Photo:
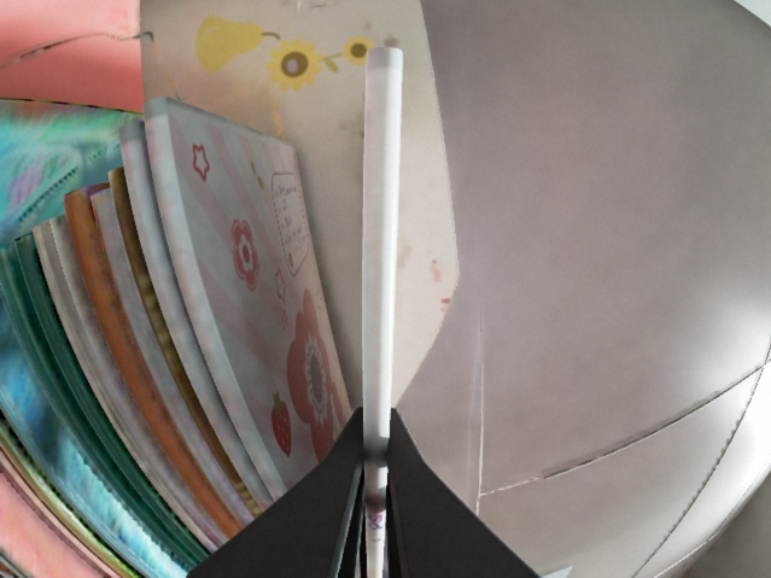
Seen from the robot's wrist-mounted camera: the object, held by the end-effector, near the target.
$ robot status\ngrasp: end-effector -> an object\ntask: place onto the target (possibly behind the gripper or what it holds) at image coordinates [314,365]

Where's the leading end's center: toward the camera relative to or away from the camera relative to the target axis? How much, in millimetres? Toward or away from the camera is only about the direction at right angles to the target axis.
Unclear from this view: somewhere between 4 mm toward and 8 mm away. I'd look again from closer, or from another side.
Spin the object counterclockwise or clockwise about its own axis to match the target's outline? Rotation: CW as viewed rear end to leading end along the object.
clockwise
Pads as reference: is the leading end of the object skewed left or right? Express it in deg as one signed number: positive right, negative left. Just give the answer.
-89.9
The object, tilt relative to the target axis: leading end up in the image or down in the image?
up
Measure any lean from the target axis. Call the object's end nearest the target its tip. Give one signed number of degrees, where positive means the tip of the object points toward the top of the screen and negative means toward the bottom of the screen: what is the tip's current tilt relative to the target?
11.0
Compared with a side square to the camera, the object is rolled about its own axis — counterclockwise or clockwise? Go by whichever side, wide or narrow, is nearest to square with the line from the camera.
counterclockwise
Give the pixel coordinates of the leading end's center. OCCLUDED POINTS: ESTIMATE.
(373, 355)
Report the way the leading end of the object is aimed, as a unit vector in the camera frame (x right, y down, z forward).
[-1.00, -0.03, -0.01]
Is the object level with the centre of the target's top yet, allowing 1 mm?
no
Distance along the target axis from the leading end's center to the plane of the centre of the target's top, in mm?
28 mm
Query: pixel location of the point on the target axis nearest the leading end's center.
(373, 356)
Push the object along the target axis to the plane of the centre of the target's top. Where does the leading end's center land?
(314, 364)
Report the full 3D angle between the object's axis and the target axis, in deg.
11.0°
